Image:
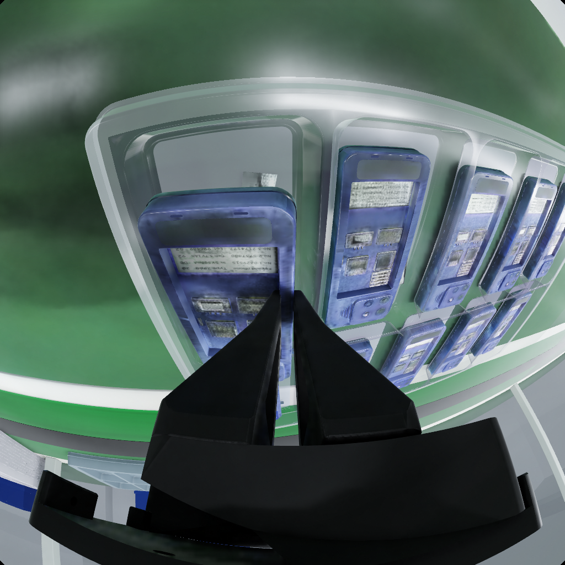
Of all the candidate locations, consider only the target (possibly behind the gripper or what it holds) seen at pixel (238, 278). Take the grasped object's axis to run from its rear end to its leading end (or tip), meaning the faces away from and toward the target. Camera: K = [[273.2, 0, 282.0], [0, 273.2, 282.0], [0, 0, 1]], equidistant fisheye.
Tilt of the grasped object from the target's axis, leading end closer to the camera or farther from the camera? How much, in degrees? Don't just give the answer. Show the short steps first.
Leading end at [240, 304]
10 mm back along its center line: [238, 321]
If it were straight, that would be at [242, 319]
The difference has a component of 1.5 px farther from the camera
At about 1.39 px/mm, that's 1.5 / 1.39 = 1.1 mm
Its rear end leans asin(1.1 / 10) = 6° that way, so its leading end points closer to the camera
Answer: Closer, 6°
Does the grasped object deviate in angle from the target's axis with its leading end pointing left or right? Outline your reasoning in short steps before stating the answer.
Leading end at [240, 304]
10 mm back along its center line: [238, 321]
If it were straight, that would be at [242, 319]
The difference has a component of 4.5 px left
At about 2.1 px/mm, that's 4.5 / 2.1 = 2.1 mm
Its rear end leans asin(2.1 / 10) = 12° that way, so its leading end points right
Answer: Right
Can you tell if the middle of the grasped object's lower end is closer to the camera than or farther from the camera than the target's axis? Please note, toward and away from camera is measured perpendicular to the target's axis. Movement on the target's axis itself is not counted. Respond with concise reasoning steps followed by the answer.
Leading end at [240, 304], target at [238, 278]
Gap along the axis ≈ 13.8 mm
Pushed straight in, it lands at [238, 286]
Its miss has a component of 7.8 px farther from the camera
Scale that way ≈ 1.43 px/mm
Offset = 7.8 / 1.43 = 5.5 mm
Answer: Farther
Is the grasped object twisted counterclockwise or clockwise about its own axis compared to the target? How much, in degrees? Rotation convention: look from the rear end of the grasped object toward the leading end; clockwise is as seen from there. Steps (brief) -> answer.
Across its leading end, its midline runs from [187, 303] to [298, 305]
Matched to the target, that would run from [187, 302] to [298, 305]
So it's rolled about 0°
Answer: 0°
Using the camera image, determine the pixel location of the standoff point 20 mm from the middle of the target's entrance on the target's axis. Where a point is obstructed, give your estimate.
[242, 305]
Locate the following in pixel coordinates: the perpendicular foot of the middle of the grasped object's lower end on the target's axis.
[241, 296]
